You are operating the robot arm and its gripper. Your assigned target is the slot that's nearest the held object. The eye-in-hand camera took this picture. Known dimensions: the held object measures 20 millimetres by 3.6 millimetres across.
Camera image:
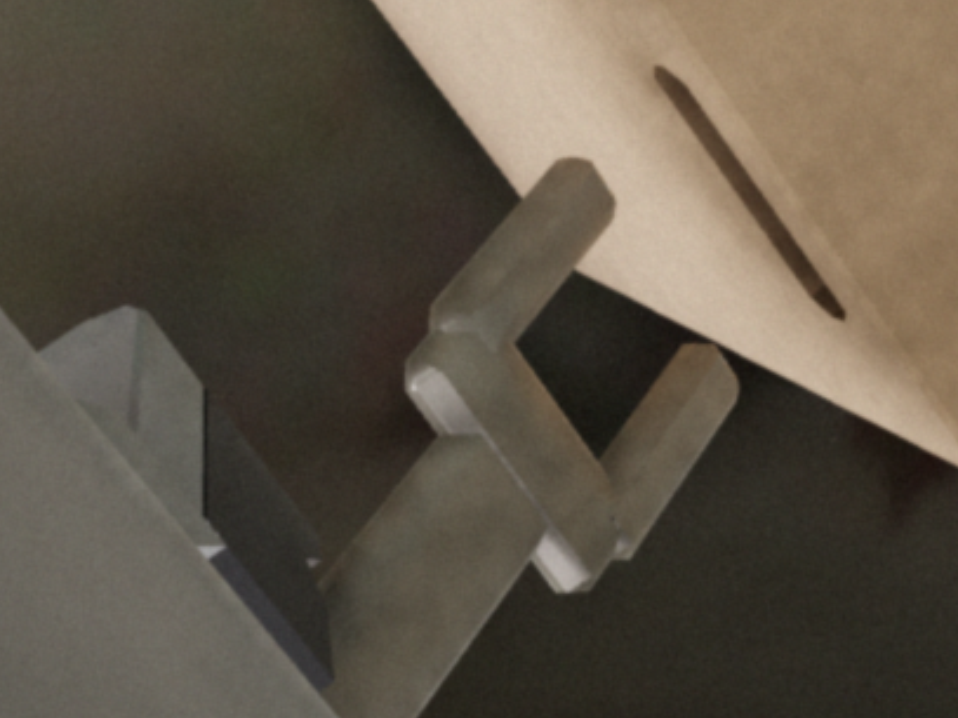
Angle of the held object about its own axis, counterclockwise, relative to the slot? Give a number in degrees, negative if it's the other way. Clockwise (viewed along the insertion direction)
-2
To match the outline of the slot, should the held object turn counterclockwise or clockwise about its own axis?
Counterclockwise
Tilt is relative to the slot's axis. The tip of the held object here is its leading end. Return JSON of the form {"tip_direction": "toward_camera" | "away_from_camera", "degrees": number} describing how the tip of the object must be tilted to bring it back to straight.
{"tip_direction": "toward_camera", "degrees": 26}
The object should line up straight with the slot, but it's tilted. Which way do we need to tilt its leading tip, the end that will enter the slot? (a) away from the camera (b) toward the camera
b
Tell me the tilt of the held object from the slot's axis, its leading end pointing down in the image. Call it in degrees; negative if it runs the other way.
-9
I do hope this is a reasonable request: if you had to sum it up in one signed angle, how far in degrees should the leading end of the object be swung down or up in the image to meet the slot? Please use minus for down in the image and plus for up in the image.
-9°
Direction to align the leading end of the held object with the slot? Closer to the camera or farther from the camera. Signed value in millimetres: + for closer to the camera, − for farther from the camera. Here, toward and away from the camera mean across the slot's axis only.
0
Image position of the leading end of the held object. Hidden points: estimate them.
(657, 271)
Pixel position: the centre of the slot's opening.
(750, 196)
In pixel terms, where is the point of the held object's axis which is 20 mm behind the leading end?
(483, 500)
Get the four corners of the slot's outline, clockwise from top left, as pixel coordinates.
(643, 62), (674, 69), (856, 327), (820, 311)
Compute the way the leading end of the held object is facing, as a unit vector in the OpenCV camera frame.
[0.48, -0.58, 0.66]
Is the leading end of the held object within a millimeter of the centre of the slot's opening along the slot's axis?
No
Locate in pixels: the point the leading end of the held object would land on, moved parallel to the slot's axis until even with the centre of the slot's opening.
(746, 192)
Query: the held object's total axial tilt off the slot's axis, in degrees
28
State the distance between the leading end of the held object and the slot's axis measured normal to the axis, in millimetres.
0
